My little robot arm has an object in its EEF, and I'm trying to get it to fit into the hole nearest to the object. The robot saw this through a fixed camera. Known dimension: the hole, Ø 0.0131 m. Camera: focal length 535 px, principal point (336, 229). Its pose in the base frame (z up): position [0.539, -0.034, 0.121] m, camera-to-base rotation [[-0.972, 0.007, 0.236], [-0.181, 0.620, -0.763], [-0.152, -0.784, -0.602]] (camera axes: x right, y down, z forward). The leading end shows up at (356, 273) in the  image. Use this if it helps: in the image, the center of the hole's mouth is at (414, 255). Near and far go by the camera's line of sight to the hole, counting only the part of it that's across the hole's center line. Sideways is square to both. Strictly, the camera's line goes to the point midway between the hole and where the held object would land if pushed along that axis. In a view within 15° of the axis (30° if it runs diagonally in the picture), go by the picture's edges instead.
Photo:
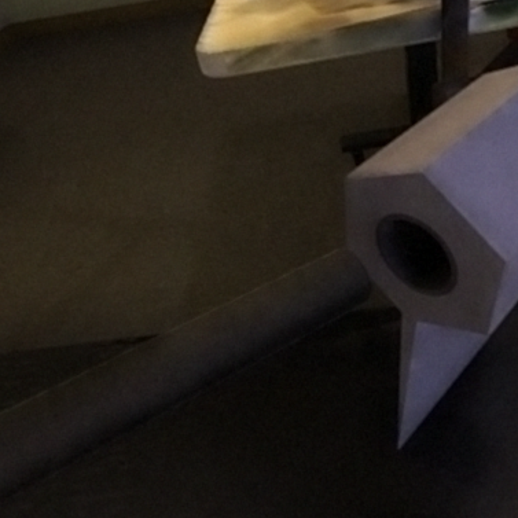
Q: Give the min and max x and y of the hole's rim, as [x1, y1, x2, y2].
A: [380, 219, 451, 290]
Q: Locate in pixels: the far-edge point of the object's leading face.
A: (347, 283)
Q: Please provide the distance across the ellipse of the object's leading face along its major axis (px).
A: 60 px
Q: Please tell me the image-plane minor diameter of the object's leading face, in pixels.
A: 26 px
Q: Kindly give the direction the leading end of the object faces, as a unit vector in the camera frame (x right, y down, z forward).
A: [0.82, -0.38, 0.44]
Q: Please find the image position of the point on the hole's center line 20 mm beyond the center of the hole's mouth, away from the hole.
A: (326, 339)
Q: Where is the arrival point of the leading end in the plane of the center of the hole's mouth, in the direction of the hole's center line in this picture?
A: (397, 236)
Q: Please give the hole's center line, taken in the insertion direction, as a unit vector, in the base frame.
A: [-0.52, -0.85, 0.00]
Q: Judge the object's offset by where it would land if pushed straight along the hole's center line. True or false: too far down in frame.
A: False
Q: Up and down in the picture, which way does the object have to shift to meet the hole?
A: Down
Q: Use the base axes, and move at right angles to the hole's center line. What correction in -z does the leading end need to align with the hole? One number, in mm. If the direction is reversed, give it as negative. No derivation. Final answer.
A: +2
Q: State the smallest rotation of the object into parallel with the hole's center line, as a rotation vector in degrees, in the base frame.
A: [-4, 3, 13]
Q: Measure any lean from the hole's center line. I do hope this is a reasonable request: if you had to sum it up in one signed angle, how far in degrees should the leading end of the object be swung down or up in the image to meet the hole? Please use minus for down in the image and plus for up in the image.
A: +13°
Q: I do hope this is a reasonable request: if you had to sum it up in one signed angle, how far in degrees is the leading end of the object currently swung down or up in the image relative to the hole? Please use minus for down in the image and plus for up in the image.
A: -13°
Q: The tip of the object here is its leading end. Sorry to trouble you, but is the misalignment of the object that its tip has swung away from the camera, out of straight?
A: No
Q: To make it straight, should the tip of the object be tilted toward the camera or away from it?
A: The tip should be tilted 4° away from the camera.
